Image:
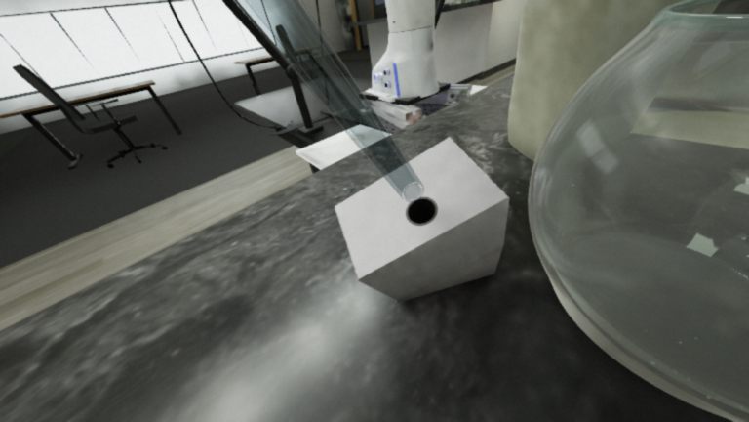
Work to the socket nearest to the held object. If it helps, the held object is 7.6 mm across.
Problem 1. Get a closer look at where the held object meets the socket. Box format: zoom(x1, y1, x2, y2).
zoom(340, 130, 450, 240)
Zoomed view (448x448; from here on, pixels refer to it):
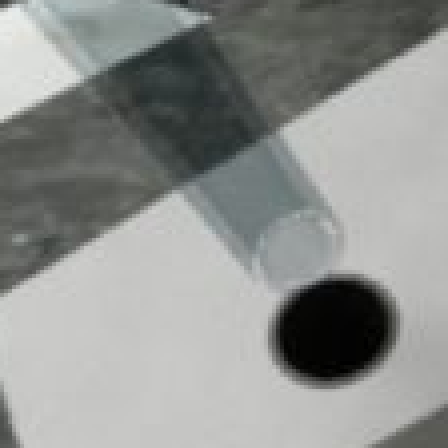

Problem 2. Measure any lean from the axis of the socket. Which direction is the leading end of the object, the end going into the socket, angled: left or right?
right

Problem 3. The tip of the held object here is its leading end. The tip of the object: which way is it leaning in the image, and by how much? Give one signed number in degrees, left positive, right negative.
-6°
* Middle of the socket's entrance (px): (331, 328)
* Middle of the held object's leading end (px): (297, 252)
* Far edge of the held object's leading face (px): (280, 218)
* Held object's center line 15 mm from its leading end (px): (211, 138)
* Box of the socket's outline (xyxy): [276, 280, 389, 379]
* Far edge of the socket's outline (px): (310, 286)
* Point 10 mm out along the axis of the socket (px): (301, 269)
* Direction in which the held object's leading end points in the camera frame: [0.50, 0.44, 0.75]
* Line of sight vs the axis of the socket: 31°
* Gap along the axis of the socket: 12 mm
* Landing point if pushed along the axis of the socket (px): (335, 326)
